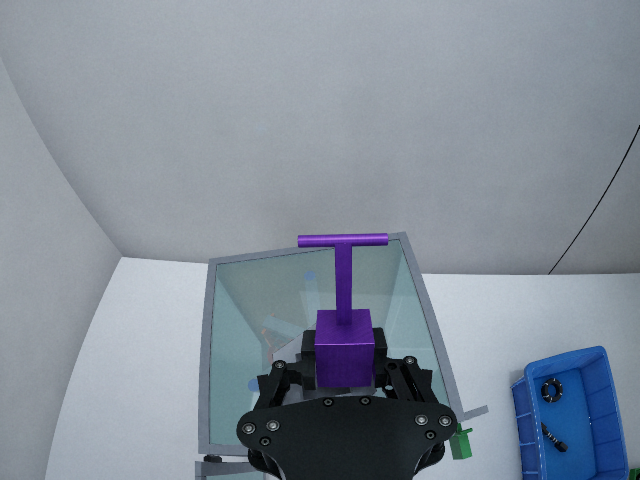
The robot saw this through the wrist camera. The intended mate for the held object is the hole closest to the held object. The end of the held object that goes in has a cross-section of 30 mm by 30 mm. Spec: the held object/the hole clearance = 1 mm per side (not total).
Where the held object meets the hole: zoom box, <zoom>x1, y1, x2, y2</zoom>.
<zoom>210, 180, 450, 420</zoom>
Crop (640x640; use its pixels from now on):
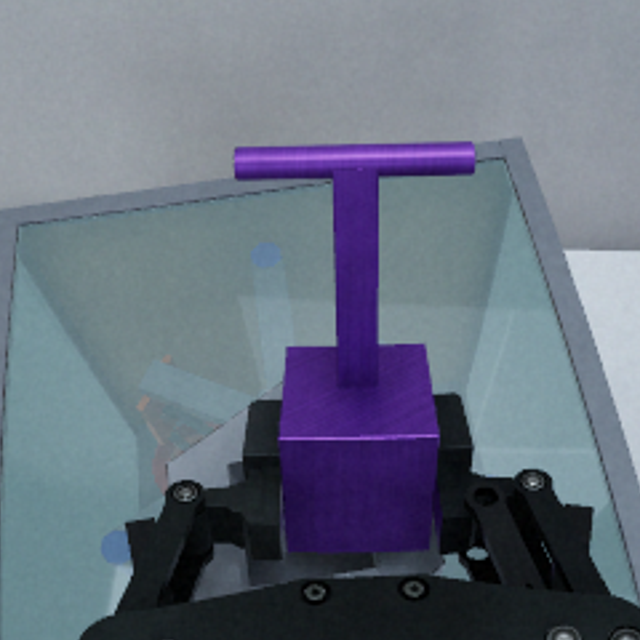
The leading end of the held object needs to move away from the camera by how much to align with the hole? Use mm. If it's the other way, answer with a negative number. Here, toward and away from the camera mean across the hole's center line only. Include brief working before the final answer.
Bottom at [357, 503], hole at [300, 515]
Gap along the axis ≈ 11.4 mm
Pushed straight in, it lands at [357, 516]
Its miss has a component of 9.7 px nearer to the camera
Scale that way ≈ 3.96 px/mm
Offset = 9.7 / 3.96 = 2.4 mm
So: 2.4
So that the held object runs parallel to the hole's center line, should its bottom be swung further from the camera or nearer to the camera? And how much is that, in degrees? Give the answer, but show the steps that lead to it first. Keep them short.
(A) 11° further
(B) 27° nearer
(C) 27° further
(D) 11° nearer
If it were straight, the held object would be seen about 16° from end-on
It's seen about 43° from end-on
Its rear end leans 43 - 16 = 27° further from the camera, so its bottom points nearer to the camera
So: C
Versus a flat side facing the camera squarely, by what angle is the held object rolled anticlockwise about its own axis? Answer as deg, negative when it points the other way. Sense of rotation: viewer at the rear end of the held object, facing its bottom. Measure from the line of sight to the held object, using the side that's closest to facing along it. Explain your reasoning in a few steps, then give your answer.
Across its bottom, its midline runs from [290, 503] to [424, 501]
Square to the camera, that would run from [290, 503] to [424, 502]
So it's rolled about 1° anticlockwise
So: 1
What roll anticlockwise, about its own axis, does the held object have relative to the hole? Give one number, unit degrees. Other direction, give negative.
-9
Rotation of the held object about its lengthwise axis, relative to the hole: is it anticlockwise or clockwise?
Clockwise
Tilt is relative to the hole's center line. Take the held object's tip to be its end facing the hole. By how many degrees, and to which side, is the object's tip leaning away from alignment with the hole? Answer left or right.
5 degrees, left
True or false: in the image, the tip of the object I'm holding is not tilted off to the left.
False
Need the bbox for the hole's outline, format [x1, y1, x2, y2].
[226, 443, 378, 588]
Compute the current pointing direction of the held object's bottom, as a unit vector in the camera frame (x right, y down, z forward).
[0.05, 0.92, 0.39]
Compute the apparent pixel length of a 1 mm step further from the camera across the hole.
3.9
